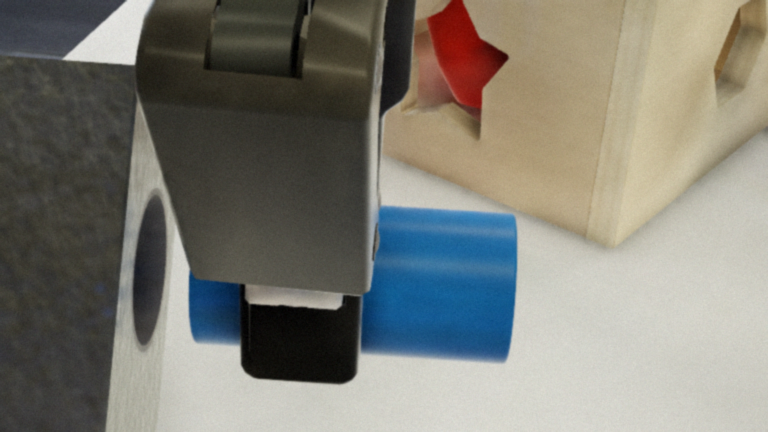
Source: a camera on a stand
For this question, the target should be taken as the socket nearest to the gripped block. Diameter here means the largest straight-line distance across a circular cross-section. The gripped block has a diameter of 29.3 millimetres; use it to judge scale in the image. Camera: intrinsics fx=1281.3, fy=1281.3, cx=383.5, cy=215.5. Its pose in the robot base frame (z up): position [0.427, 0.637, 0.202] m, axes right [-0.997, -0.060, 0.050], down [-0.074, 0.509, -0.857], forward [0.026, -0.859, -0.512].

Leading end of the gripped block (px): [201, 268]
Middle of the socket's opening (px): [150, 270]
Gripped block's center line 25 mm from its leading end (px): [329, 277]
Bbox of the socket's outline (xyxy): [132, 194, 166, 345]
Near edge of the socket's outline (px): [134, 268]
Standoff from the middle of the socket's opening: 11.0 mm
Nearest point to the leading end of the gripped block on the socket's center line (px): [205, 274]
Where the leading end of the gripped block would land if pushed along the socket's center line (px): [145, 264]

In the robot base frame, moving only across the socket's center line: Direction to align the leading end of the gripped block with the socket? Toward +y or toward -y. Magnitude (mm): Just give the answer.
-y, 3.5 mm

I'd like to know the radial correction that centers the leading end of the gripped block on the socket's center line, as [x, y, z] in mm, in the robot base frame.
[0.0, -3.5, -3.5]

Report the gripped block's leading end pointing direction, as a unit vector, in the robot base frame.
[1.00, 0.01, -0.01]

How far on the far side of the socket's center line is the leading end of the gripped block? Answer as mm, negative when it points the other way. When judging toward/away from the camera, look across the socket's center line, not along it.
-4.9

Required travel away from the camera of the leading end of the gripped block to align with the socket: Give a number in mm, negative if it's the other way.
4.9

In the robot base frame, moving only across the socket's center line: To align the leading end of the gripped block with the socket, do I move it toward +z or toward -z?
-z

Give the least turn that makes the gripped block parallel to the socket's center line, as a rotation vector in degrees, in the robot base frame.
[0, 0, -1]
